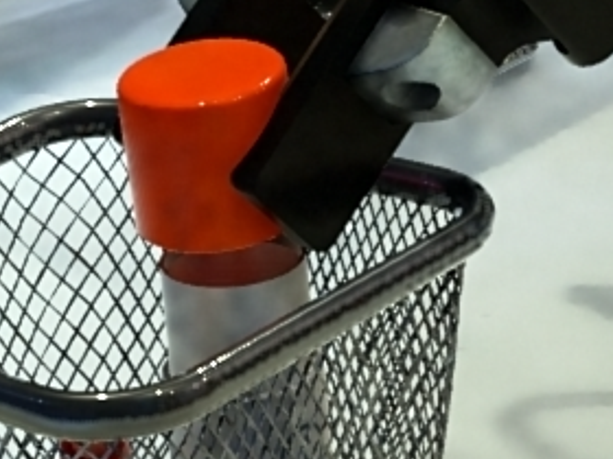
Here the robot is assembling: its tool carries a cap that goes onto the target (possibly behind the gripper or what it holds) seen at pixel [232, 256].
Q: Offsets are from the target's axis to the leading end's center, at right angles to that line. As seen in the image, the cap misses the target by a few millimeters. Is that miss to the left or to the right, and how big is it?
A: To the left, 1 mm
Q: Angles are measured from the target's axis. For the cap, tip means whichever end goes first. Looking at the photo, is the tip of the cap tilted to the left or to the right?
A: To the right.
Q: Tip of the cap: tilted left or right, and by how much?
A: Right by 3°
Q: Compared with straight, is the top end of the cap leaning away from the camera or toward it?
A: Toward
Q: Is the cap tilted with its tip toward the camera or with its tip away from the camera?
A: It's tilted 3° with its tip away from the camera.
